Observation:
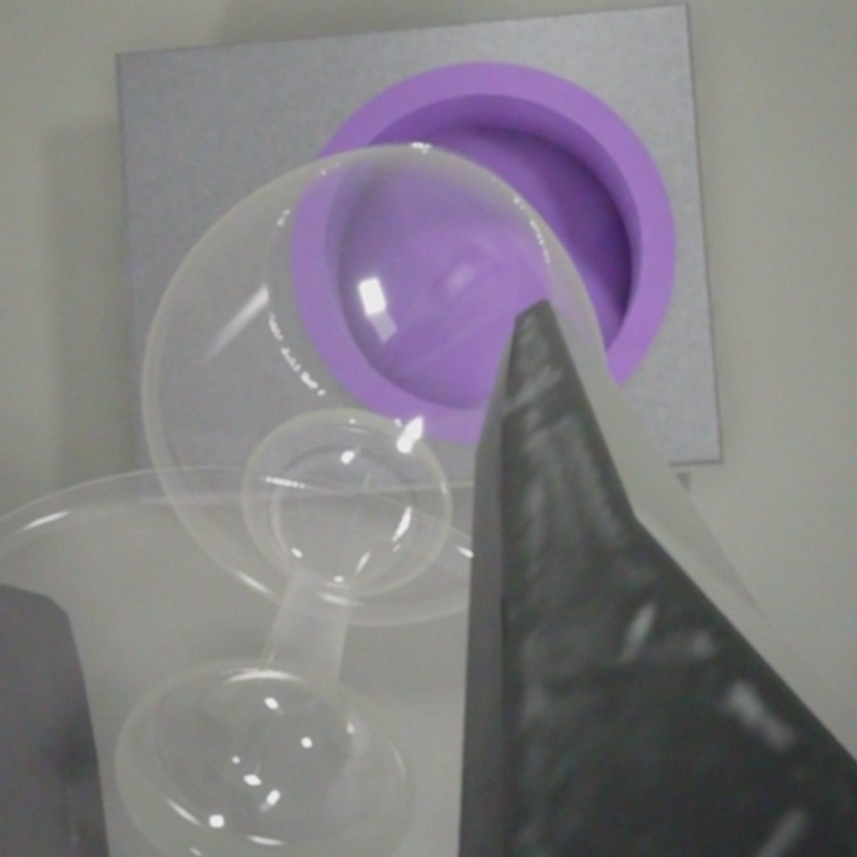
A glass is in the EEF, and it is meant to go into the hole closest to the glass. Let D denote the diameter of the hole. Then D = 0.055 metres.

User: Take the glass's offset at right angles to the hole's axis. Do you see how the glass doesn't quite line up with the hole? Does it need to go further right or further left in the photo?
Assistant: It needs to go further right.
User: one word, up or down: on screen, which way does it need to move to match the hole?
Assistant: up
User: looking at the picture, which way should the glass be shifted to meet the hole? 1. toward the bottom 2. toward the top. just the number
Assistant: 2
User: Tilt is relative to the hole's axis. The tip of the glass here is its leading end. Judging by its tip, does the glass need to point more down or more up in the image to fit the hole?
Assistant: down
